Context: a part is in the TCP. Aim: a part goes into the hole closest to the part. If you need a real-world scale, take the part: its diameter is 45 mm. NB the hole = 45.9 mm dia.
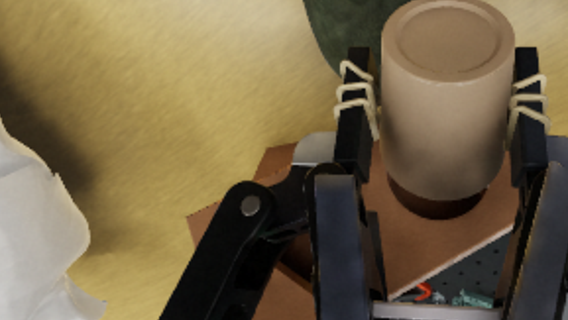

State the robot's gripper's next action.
Swing the part's rear end 3° right and 14° to the near side, pivoting on its leading end. Shift the part 1.9 mm to the far side. Then push it straight in.
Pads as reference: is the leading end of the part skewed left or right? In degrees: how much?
Left, 2°
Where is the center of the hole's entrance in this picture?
[438, 166]
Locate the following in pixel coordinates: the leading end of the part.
[442, 144]
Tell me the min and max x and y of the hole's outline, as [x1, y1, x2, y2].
[386, 118, 490, 220]
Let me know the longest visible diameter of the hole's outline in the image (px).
105 px
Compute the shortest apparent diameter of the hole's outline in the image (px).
101 px
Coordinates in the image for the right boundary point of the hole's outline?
[490, 174]
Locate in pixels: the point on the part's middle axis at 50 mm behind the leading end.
[447, 43]
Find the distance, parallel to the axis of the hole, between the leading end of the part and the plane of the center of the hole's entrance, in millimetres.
Hard to tell at this size: about 25 to 45 mm. A closer look would help.
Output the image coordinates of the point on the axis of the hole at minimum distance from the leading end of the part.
[441, 139]
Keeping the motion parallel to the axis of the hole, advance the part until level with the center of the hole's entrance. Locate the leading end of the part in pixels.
[438, 170]
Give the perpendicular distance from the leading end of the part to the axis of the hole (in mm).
1.9 mm
